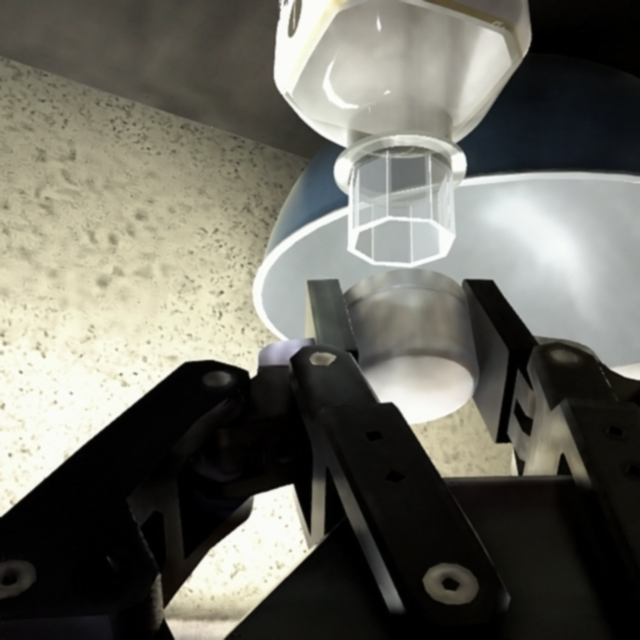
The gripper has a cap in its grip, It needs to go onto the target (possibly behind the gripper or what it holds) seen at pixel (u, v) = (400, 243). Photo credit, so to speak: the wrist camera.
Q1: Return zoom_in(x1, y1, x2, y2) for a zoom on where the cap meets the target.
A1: zoom_in(260, 150, 580, 470)
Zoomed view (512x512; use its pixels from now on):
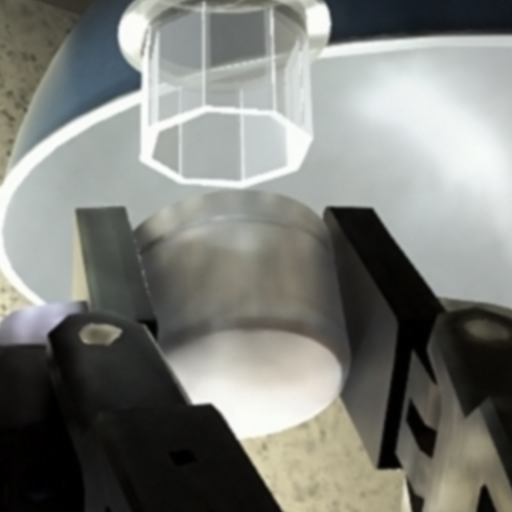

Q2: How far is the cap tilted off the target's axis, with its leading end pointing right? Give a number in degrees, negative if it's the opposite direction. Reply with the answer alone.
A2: -6

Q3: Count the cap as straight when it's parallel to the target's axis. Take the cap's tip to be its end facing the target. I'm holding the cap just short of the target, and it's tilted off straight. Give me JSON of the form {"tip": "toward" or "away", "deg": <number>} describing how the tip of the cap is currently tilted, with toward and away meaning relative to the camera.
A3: {"tip": "away", "deg": 16}

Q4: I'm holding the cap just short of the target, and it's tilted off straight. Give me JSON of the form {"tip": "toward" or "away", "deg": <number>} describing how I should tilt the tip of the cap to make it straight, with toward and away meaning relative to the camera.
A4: {"tip": "toward", "deg": 16}

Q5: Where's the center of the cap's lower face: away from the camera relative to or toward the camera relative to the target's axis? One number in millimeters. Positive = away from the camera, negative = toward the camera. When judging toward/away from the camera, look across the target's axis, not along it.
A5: 0.1

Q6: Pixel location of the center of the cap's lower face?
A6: [223, 260]

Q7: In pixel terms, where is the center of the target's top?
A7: [224, 149]

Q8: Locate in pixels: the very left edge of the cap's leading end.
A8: [115, 271]

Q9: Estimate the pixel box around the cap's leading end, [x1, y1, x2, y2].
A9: [116, 188, 332, 323]

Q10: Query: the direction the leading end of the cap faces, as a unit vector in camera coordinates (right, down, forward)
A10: [-0.05, -0.78, 0.62]

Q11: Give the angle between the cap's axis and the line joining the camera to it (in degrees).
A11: 52°

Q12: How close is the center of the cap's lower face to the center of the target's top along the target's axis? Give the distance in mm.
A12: 18.2 mm

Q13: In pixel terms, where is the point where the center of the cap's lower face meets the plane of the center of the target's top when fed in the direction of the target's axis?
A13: [222, 149]

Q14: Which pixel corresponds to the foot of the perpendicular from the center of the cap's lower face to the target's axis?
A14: [225, 260]
